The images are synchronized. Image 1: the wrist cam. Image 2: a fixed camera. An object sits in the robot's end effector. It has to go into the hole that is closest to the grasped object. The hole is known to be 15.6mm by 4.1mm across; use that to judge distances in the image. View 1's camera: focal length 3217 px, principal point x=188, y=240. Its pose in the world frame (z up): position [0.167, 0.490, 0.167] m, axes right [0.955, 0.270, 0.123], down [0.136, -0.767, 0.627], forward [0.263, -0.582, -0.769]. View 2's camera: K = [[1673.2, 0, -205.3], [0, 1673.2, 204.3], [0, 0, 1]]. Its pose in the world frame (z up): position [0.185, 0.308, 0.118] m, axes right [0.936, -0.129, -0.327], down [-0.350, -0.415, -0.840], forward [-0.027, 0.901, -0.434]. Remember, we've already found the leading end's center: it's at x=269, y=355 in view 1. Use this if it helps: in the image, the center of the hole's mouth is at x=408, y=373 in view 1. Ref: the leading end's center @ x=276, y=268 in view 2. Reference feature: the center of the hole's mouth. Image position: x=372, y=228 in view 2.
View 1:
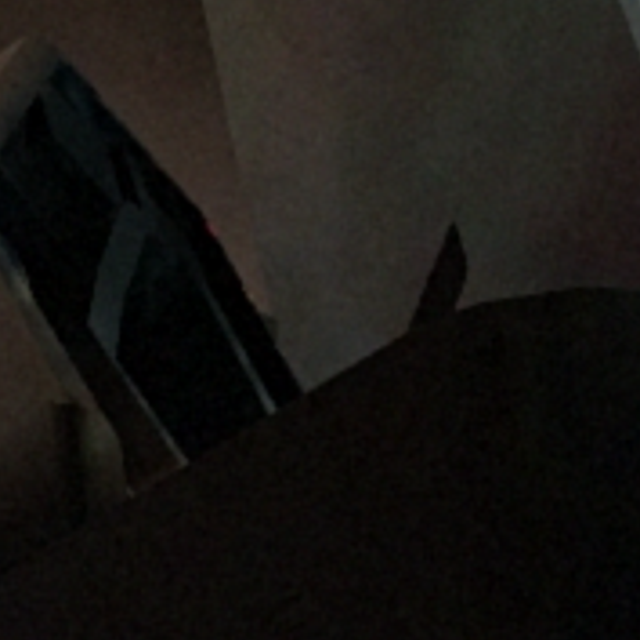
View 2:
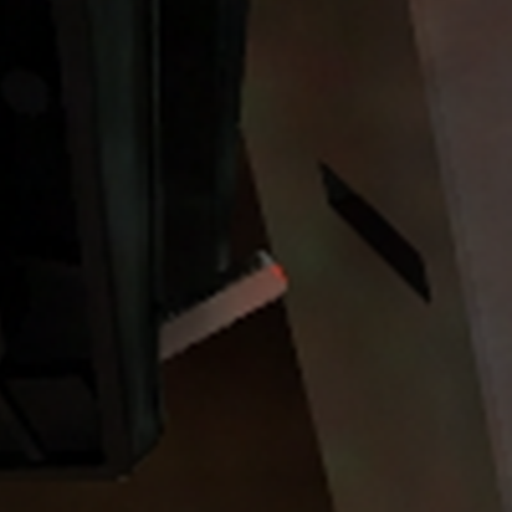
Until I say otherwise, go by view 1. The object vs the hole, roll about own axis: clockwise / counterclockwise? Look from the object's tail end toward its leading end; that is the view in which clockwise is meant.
Counterclockwise

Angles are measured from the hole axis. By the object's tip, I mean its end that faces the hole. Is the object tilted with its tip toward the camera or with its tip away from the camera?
It's tilted 8° with its tip toward the camera.

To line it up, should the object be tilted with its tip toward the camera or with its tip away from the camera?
Tilt it 8° with its tip away from the camera.
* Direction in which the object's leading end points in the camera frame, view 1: [0.94, 0.33, 0.11]
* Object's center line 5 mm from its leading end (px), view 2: x=209, y=306
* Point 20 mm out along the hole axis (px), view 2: x=85, y=334
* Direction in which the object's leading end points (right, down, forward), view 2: [0.84, -0.51, -0.19]
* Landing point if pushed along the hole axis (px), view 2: x=374, y=232
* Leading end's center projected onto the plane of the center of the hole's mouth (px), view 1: x=406, y=373
